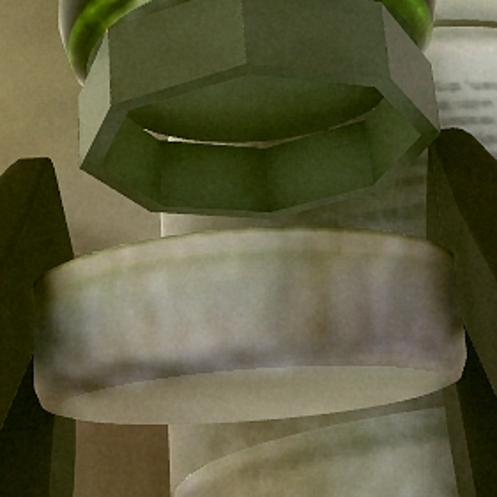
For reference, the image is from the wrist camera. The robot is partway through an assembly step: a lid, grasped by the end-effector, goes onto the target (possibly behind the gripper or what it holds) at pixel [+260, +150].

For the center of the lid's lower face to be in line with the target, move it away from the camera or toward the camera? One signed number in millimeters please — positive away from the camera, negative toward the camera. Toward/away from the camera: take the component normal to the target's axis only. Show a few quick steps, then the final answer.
Leading end at x=245, y=278, target at x=260, y=150
Gap along the axis ≈ 8.1 mm
Pushed straight on, it lands at x=238, y=183
Its miss has a component of 30.5 px away from the camera
Scale that way ≈ 5.35 px/mm
Offset = 30.5 / 5.35 = 5.7 mm
So: -5.7

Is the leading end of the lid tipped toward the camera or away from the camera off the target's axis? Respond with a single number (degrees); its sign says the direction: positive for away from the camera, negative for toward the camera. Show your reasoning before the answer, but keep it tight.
If it were straight, the lid would be seen about 70° from end-on
It's seen about 78° from end-on
Its back end leans 78 - 70 = 8° away from the camera, so its leading end points toward the camera
So: -8
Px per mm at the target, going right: 13.2
